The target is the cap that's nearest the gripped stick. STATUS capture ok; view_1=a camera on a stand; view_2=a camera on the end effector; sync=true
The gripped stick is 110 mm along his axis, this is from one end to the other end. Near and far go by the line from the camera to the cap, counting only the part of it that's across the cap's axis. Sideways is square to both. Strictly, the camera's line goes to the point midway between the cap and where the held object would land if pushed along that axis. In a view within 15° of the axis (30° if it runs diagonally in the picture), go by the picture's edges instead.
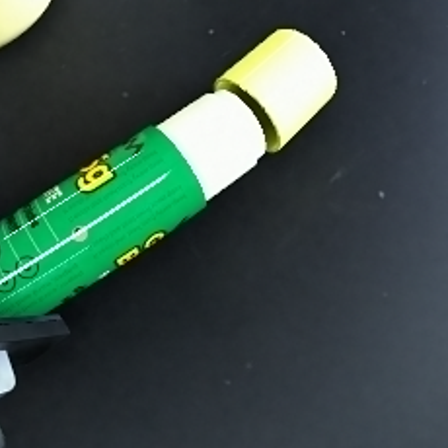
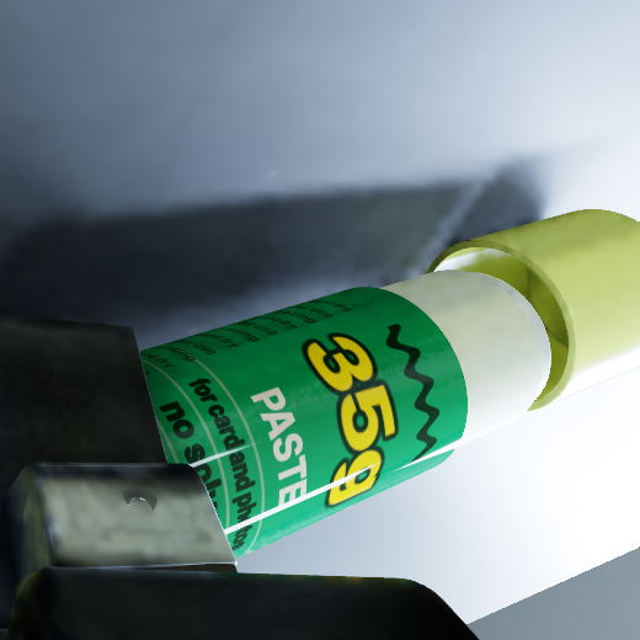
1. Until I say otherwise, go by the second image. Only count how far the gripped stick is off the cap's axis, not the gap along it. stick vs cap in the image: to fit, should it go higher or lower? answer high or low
high

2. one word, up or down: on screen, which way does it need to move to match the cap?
up

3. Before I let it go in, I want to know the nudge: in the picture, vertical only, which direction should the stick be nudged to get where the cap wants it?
Up

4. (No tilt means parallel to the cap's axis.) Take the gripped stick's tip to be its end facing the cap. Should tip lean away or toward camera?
toward

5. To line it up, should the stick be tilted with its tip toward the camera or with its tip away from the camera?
Tilt it 6° with its tip toward the camera.

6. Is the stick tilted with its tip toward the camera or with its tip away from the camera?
It's tilted 6° with its tip away from the camera.
